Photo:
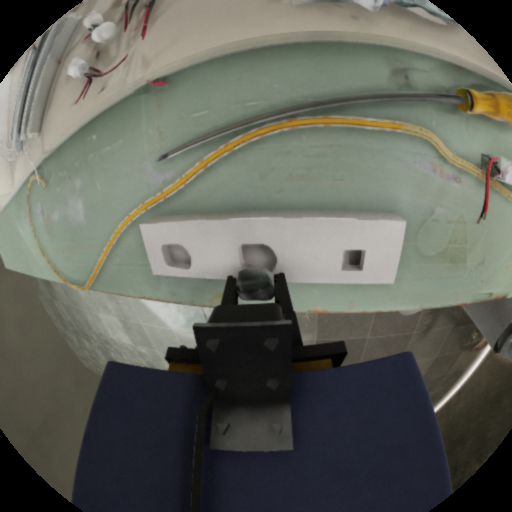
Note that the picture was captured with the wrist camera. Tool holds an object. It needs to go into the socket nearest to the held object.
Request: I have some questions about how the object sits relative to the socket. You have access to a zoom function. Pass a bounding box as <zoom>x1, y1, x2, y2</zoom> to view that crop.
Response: <zoom>210, 230, 310, 330</zoom>
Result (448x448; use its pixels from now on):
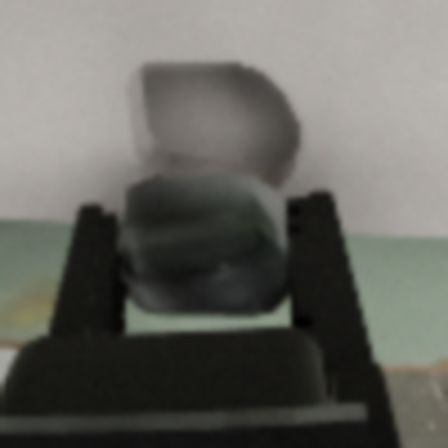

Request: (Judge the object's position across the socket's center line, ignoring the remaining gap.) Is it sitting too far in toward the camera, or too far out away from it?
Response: Too far out away from it

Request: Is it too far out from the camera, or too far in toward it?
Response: Too far out from the camera, 13 mm.
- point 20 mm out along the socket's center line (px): (187, 190)
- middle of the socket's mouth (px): (214, 129)
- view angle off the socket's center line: 29°

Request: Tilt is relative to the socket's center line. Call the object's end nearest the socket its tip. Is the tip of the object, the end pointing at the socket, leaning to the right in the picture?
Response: No

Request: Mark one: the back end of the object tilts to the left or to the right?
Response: right
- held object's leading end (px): (210, 218)
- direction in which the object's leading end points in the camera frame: [0.00, -0.57, 0.82]
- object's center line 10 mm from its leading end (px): (210, 260)

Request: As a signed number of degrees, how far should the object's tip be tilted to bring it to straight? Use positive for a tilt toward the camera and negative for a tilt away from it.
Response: -5°
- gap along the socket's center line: 5 mm
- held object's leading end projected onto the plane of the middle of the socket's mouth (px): (216, 202)
